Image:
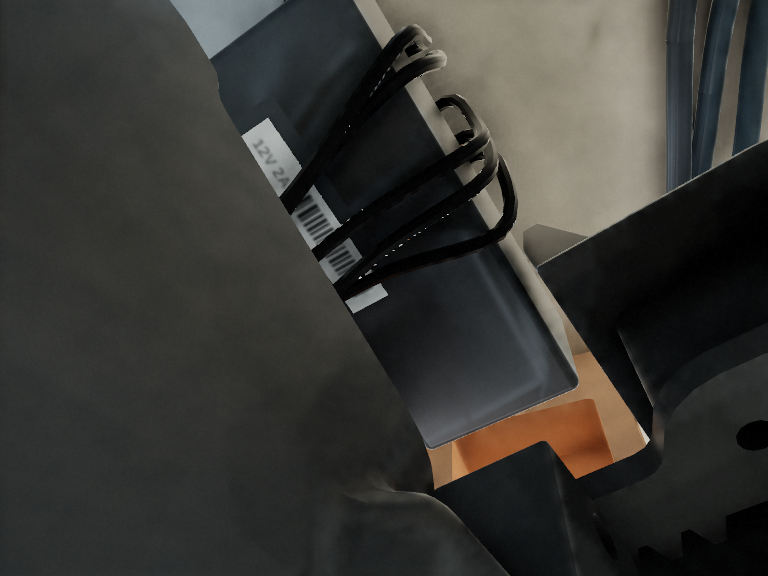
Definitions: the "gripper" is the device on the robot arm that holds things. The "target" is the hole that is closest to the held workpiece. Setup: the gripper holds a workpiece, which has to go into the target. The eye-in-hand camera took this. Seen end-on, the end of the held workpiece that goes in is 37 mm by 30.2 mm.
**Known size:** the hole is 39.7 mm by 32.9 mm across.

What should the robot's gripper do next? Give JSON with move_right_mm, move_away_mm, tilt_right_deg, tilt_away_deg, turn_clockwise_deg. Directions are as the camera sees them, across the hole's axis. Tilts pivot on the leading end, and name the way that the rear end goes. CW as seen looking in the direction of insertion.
{"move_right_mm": -0.3, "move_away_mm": 0.0, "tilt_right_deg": 10, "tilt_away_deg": -7, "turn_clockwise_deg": 0}
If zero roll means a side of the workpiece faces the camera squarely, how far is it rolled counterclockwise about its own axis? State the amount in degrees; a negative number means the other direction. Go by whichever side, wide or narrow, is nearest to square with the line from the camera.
-15
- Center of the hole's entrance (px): (527, 458)
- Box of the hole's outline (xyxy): [451, 396, 624, 528]
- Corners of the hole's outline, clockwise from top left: (451, 431), (593, 396), (624, 493), (453, 528)
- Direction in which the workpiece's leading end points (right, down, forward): [0.54, 0.79, 0.29]
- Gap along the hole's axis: 24.4 mm
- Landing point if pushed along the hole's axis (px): (528, 458)
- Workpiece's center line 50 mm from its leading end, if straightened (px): (424, 196)
